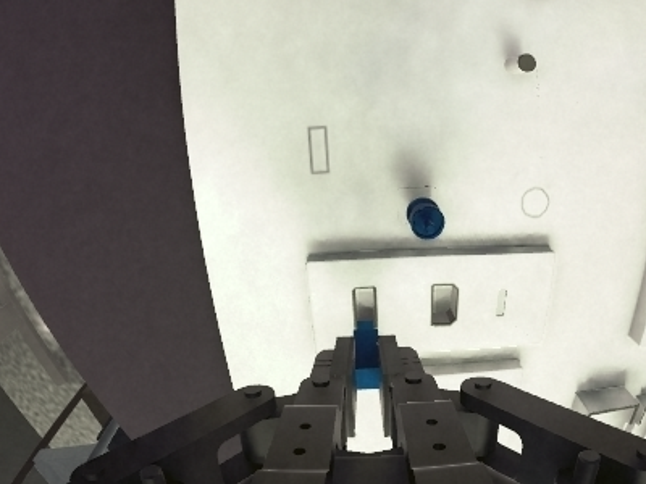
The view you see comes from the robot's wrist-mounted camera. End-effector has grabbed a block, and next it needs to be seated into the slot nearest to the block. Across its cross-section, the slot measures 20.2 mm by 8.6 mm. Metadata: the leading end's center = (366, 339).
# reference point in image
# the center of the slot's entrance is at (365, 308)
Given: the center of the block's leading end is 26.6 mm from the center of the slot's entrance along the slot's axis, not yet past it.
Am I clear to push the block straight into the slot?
Yes. It's lined up and straight, so guide it straight in.
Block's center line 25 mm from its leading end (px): (369, 377)
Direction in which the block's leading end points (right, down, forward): [-0.01, -0.45, 0.89]
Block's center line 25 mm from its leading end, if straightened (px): (368, 375)
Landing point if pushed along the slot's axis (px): (365, 308)
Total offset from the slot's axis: 0.0 mm
